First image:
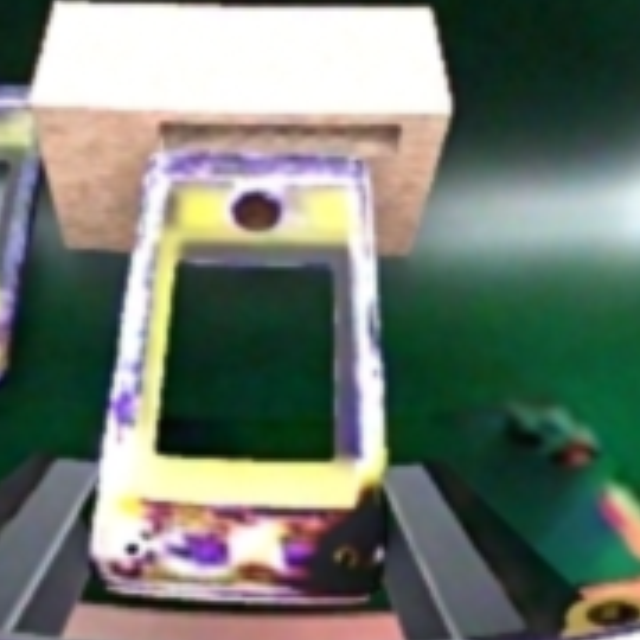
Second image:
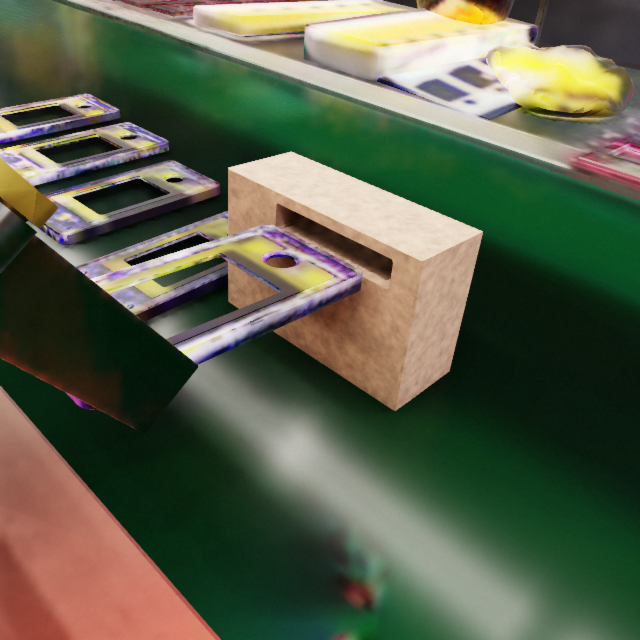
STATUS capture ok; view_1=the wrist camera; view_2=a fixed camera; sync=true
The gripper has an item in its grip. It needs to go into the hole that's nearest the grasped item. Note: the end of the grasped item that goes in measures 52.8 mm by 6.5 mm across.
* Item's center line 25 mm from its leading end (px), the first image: [254, 245]
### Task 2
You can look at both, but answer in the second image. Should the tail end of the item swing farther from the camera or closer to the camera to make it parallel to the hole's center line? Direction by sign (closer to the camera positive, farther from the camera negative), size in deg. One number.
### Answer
1
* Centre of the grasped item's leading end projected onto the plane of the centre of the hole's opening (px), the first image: [258, 153]
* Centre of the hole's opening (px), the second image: [329, 244]
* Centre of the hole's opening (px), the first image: [279, 140]
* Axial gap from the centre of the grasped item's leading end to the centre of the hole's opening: 2 mm
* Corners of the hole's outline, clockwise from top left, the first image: [156, 121], [402, 124], [395, 155], [159, 152]
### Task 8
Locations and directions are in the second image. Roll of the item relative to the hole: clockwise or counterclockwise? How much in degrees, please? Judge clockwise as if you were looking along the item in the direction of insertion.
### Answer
1 deg counterclockwise
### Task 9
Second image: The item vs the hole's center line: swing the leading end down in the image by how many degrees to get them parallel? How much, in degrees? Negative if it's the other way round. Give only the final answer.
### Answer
-1
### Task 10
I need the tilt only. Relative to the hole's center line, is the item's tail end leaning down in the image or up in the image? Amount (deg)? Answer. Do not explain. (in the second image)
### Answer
1 deg up
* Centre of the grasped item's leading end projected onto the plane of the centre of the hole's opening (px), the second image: [318, 252]
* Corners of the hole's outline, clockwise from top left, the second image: [276, 202], [393, 260], [388, 290], [275, 230]
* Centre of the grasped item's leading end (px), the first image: [258, 159]
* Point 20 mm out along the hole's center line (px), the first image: [280, 208]
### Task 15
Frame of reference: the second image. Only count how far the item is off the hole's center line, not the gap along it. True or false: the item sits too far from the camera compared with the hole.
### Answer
True
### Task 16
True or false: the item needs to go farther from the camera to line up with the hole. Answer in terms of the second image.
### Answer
False
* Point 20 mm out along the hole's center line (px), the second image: [289, 260]
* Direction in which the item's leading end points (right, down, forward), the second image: [0.72, -0.33, 0.61]
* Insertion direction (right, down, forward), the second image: [0.70, -0.35, 0.63]
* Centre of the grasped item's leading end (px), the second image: [315, 253]
